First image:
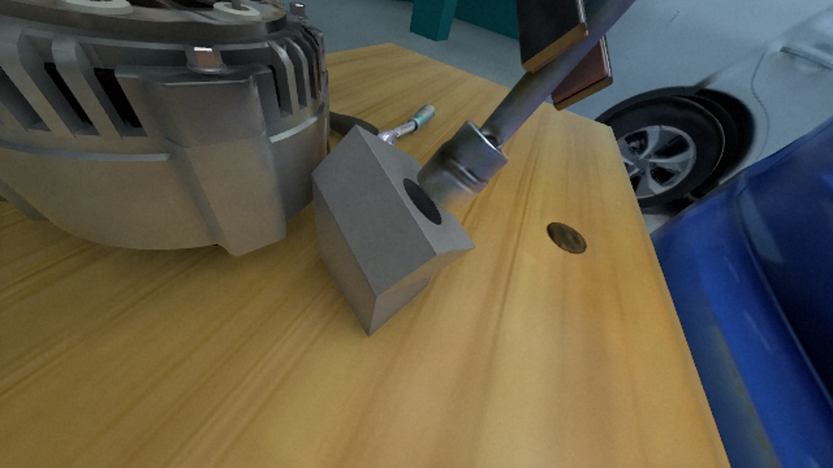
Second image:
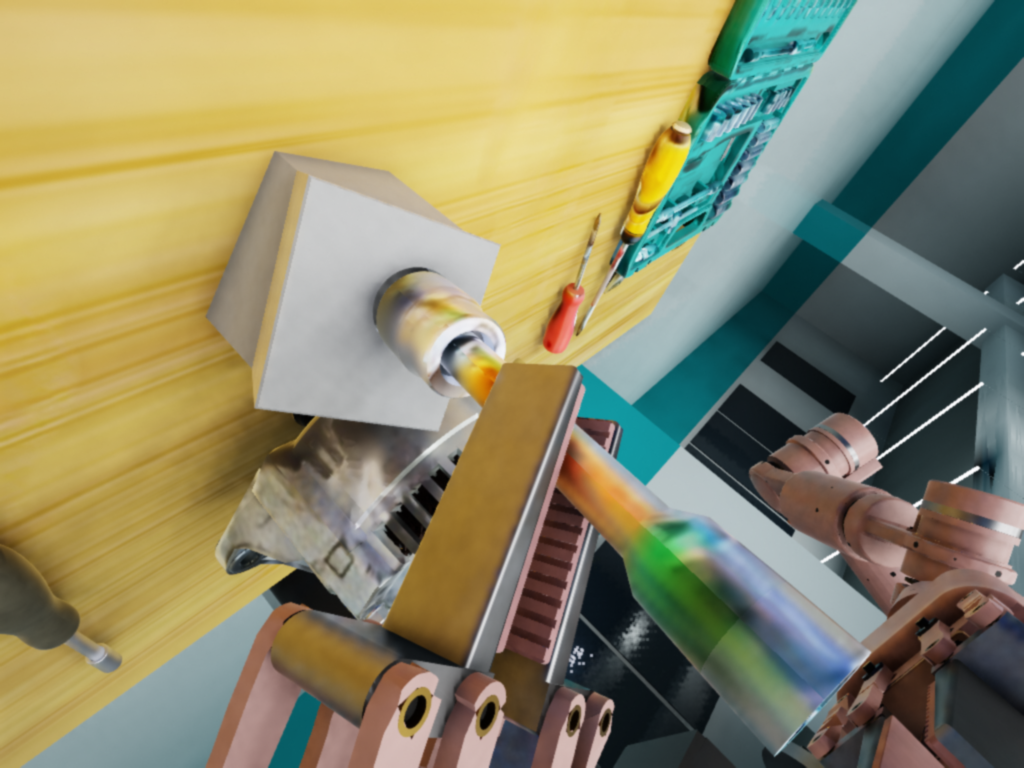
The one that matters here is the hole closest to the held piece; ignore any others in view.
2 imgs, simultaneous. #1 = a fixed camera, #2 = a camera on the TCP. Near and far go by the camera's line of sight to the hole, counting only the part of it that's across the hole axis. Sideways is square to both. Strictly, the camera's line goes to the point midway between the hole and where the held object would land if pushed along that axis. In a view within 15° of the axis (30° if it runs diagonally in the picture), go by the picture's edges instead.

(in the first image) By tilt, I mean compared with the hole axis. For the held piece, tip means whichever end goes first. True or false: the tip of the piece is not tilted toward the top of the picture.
True
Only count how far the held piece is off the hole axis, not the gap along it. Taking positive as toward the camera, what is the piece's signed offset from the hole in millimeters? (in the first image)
-2.0 mm
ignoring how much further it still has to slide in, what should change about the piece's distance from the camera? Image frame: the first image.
make it closer
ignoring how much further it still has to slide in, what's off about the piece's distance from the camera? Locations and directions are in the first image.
it's too far
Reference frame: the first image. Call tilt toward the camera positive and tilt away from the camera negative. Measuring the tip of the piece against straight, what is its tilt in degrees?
-7°
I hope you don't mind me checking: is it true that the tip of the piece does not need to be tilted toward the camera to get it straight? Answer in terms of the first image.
No
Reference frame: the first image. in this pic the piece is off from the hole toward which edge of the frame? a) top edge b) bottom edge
b
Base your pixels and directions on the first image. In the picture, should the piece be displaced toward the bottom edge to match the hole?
No
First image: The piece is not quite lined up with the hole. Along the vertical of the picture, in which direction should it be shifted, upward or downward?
Upward
